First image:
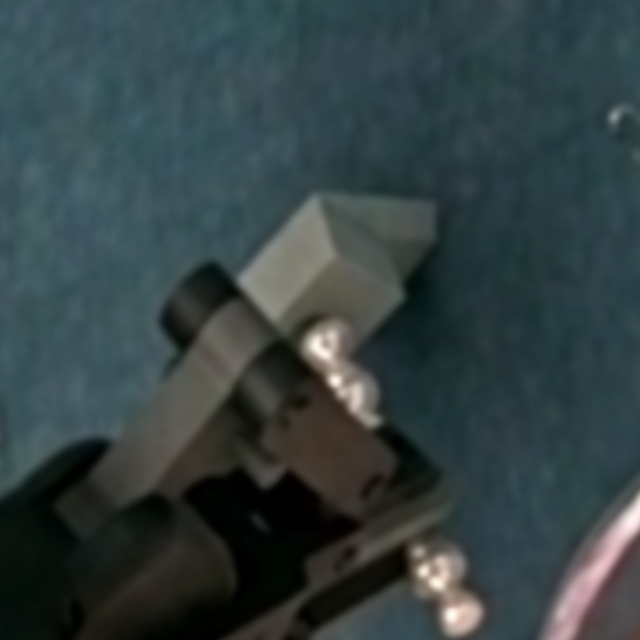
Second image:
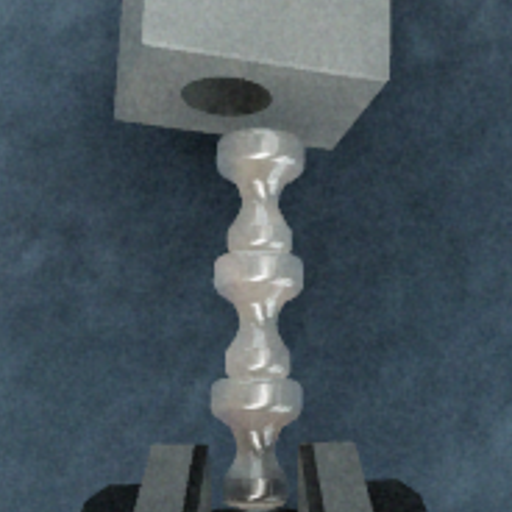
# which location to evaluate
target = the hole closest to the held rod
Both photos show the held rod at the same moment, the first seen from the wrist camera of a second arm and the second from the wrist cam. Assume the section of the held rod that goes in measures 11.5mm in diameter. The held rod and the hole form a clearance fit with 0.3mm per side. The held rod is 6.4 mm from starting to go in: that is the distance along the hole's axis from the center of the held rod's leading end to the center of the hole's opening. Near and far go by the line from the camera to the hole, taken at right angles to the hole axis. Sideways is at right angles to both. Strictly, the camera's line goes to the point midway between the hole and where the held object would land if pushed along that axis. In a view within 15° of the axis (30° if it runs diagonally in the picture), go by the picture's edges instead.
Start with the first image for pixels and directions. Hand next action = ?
Tilt the held rod's tail end 5 deg to the left and 3 deg toward the viewer, pivoting on its leading end. Move the held rod 2.9 mm to the left and 4.0 mm away from the viewer. Then guide it straight in.
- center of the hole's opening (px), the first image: (310, 337)
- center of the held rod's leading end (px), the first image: (324, 339)
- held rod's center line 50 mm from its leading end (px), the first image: (405, 509)
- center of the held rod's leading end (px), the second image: (260, 140)
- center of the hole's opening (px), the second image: (226, 97)
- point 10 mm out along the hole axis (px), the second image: (223, 166)
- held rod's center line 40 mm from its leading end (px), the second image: (257, 444)
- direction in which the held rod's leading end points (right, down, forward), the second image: [0.00, -0.98, 0.20]
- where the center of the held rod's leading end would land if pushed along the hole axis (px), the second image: (262, 96)
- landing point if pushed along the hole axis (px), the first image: (318, 319)
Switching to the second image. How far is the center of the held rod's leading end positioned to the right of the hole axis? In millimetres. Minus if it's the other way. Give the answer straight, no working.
4.8
